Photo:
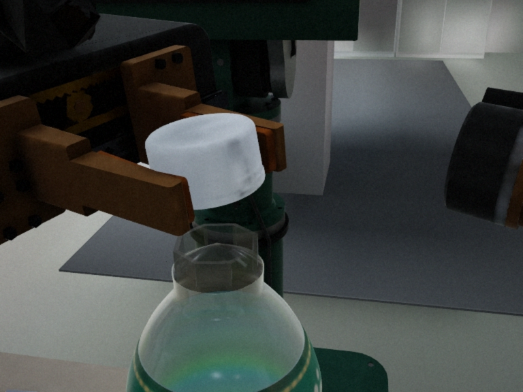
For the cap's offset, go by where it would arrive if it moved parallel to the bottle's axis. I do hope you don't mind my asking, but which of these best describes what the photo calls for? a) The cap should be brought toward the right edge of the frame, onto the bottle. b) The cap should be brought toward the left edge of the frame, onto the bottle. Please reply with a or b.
a
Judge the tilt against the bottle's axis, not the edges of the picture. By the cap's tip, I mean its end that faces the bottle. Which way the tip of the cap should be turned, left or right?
It should be turned to the left.
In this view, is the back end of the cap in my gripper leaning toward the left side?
Yes
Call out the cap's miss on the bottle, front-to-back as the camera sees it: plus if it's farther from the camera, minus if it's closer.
+1.4 mm
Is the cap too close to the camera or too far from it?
Too far
